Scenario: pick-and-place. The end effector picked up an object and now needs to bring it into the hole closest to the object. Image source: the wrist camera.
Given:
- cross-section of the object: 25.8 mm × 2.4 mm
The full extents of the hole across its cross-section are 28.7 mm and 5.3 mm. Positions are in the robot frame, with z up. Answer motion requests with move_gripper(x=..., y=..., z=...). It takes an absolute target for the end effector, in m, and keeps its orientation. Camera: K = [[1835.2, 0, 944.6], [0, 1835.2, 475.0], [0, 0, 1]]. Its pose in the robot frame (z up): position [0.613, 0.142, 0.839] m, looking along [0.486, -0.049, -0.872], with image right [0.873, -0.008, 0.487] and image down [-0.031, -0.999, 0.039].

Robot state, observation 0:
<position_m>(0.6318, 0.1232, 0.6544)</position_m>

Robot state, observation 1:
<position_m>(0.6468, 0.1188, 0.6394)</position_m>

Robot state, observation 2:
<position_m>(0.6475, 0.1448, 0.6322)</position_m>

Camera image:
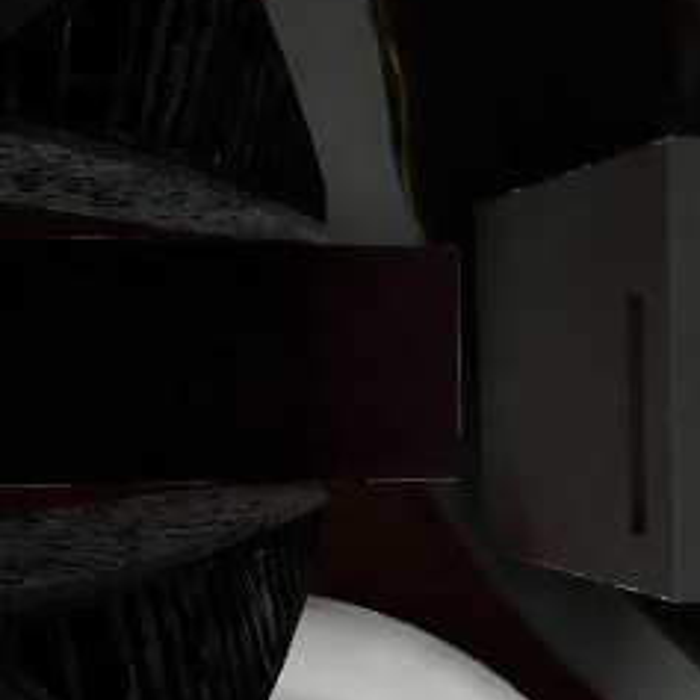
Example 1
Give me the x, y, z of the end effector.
(0.6475, 0.1448, 0.6322)
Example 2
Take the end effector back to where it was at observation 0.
move_gripper(x=0.6318, y=0.1232, z=0.6544)
